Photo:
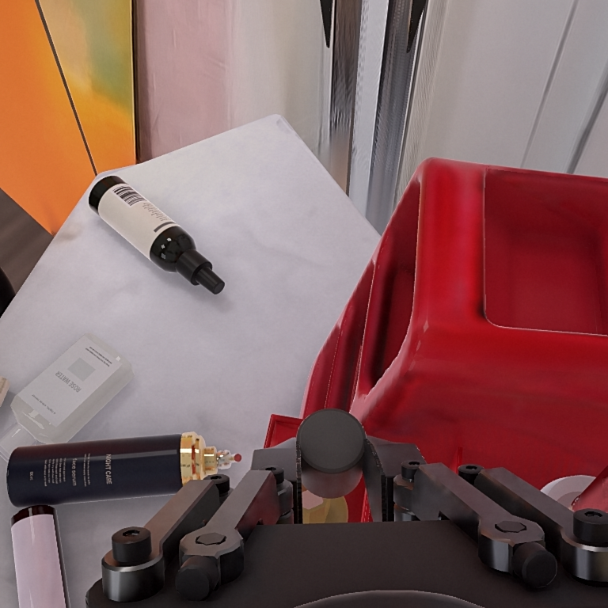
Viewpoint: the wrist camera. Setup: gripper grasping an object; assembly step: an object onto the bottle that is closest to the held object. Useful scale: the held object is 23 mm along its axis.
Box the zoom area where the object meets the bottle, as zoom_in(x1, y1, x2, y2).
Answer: zoom_in(240, 390, 410, 560)
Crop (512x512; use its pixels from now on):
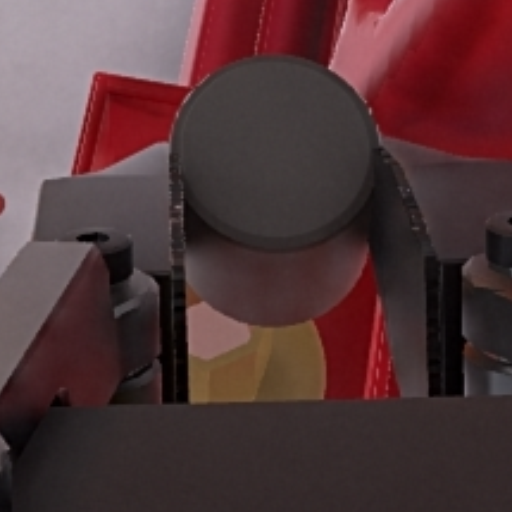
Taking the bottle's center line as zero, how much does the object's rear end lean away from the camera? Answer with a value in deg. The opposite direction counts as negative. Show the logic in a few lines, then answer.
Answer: If it were straight, the object would be seen about 22° from end-on
It's seen about 22° from end-on
Its rear end leans 22 - 22 = 0°
Answer: 0
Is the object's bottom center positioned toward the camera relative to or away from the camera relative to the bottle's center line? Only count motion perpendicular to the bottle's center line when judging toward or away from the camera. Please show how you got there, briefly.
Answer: Bottom at [270, 233], bottle at [204, 303]
Gap along the axis ≈ 34.7 mm
Pushed straight on, it lands at [263, 340]
Its miss has a component of 34.0 px toward the camera
Scale that way ≈ 7.83 px/mm
Offset = 34.0 / 7.83 = 4.3 mm
Answer: Toward
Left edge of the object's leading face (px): [171, 229]
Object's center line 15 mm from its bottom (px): [273, 178]
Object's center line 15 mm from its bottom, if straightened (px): [274, 179]
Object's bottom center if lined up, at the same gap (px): [204, 194]
